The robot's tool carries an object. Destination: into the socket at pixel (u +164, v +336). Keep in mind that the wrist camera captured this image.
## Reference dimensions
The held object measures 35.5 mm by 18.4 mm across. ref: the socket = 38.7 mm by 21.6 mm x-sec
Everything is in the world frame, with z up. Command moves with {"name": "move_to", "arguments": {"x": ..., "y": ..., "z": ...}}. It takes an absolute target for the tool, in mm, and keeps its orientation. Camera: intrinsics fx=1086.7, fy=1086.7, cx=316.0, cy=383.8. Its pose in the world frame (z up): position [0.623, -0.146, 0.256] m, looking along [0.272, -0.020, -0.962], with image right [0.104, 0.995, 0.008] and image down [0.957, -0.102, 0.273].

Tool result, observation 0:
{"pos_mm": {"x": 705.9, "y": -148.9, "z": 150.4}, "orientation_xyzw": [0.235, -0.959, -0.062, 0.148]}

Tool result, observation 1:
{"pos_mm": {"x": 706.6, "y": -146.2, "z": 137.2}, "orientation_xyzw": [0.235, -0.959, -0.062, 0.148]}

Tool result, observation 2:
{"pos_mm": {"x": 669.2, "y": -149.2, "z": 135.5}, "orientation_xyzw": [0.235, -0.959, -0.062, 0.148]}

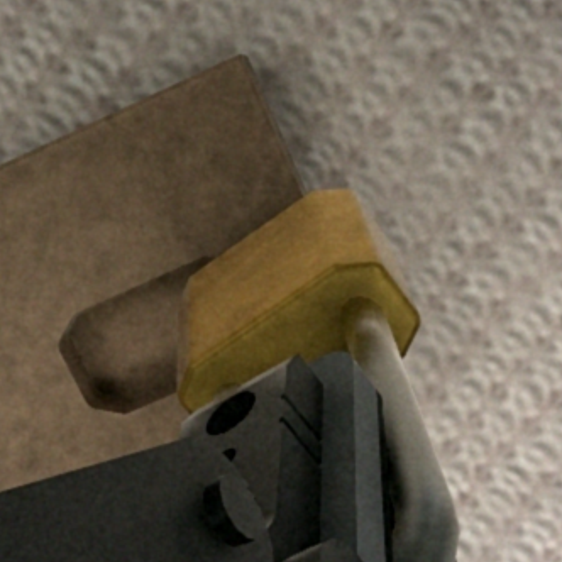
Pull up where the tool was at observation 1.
{"x": 706.6, "y": -146.2, "z": 137.2}
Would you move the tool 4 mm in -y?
{"name": "move_to", "arguments": {"x": 669.2, "y": -153.2, "z": 135.5}}
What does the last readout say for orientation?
[0.235, -0.959, -0.062, 0.148]
